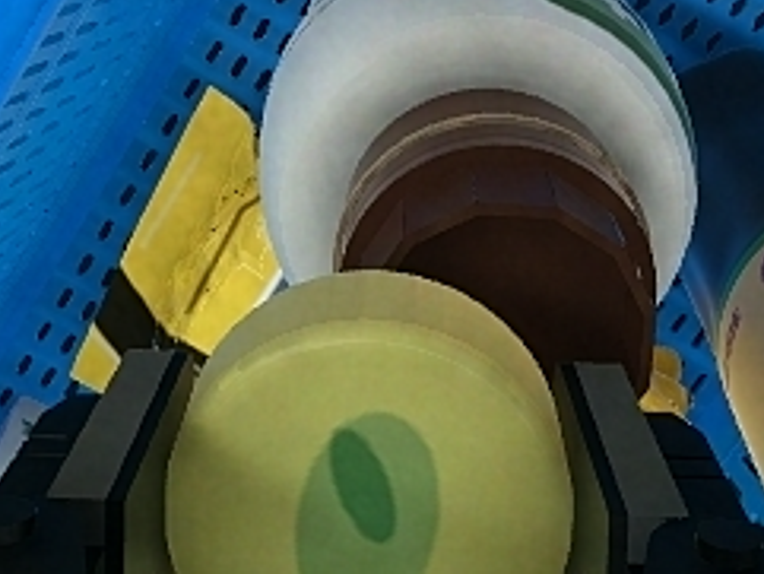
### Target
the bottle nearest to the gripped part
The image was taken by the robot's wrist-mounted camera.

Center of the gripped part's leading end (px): (372, 443)
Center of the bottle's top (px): (506, 342)
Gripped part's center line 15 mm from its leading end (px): (367, 521)
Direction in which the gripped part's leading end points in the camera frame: [0.03, -0.16, 0.99]
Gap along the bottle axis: 9 mm
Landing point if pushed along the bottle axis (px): (372, 397)
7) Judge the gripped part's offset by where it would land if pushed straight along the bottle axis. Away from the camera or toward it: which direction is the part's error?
Away from the camera.
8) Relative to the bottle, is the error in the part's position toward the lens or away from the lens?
Away from the lens
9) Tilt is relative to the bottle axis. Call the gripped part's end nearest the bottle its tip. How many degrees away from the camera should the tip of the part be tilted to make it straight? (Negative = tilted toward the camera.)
-4°
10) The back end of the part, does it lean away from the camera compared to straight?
No
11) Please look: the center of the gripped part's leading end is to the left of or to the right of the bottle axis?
Left
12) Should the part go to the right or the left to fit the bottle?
It should go to the right.
